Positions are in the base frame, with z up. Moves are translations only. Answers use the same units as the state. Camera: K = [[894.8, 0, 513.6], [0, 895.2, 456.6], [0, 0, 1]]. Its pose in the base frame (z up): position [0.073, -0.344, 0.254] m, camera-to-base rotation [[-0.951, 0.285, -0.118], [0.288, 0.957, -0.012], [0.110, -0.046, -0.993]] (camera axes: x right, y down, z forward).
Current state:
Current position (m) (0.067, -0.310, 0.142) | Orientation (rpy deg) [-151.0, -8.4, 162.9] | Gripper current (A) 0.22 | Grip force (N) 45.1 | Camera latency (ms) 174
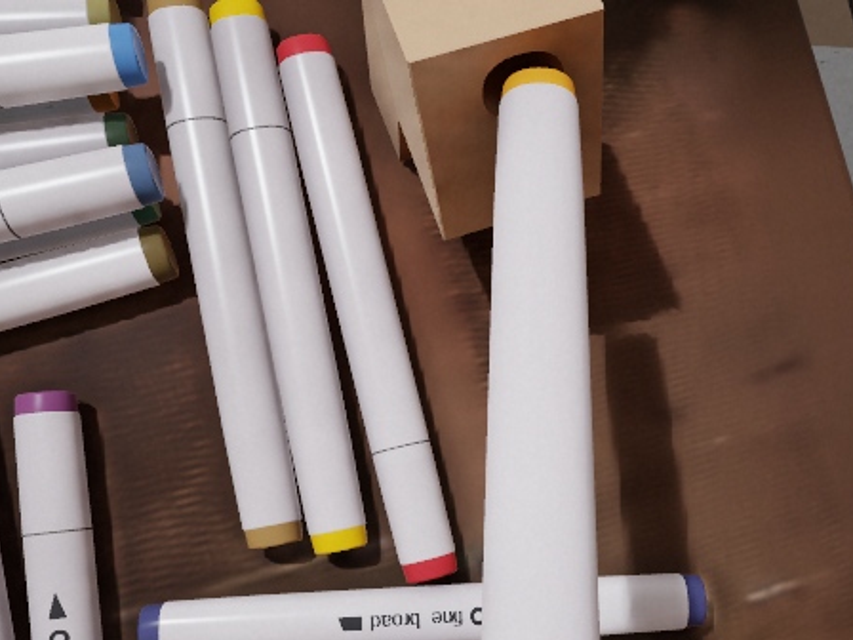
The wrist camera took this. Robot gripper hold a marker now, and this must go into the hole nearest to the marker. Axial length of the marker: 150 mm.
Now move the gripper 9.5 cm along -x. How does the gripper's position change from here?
(-0.095, 0.000, 0.000)
